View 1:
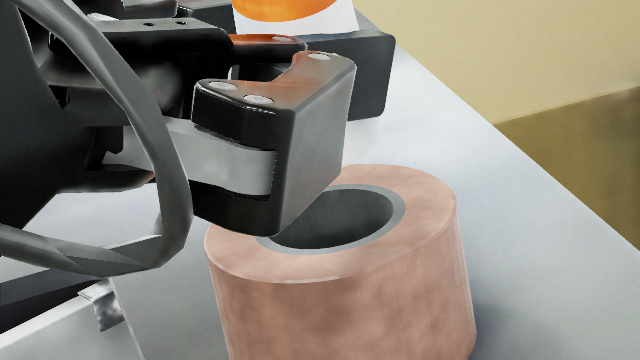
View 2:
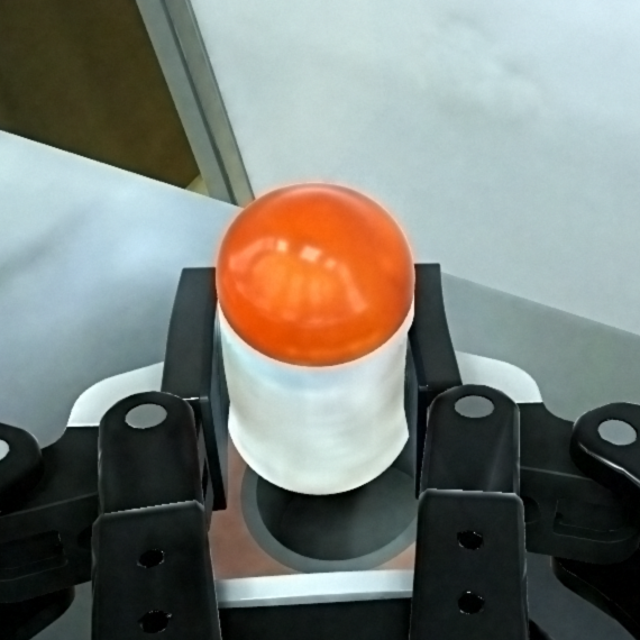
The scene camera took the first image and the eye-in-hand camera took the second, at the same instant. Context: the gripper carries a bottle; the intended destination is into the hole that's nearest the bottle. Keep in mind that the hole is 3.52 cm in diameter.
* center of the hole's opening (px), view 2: (341, 481)
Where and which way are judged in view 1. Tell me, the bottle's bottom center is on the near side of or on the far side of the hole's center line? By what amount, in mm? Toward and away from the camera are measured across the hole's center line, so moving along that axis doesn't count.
1.4 mm to the far side
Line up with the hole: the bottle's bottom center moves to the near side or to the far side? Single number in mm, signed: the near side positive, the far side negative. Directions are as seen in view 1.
1.4
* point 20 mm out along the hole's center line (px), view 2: (325, 428)
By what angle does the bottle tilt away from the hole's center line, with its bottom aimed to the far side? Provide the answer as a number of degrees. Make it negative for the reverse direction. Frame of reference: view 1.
13
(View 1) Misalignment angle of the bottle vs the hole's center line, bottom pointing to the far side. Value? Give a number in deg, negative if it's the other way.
13
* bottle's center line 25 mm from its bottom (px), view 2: (319, 347)
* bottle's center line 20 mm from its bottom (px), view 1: (306, 75)
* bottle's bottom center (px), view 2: (321, 411)
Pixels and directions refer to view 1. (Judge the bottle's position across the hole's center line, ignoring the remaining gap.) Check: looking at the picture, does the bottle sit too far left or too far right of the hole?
Too far right
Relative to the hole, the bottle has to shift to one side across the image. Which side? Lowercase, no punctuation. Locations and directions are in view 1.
left
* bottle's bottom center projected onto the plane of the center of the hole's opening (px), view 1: (333, 215)
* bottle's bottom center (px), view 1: (319, 137)
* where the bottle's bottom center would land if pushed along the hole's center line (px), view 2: (341, 473)
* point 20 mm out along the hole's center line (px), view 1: (316, 151)
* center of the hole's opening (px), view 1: (329, 218)
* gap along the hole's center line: 23.2 mm
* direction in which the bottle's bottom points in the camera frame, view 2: [-0.11, 0.48, 0.87]
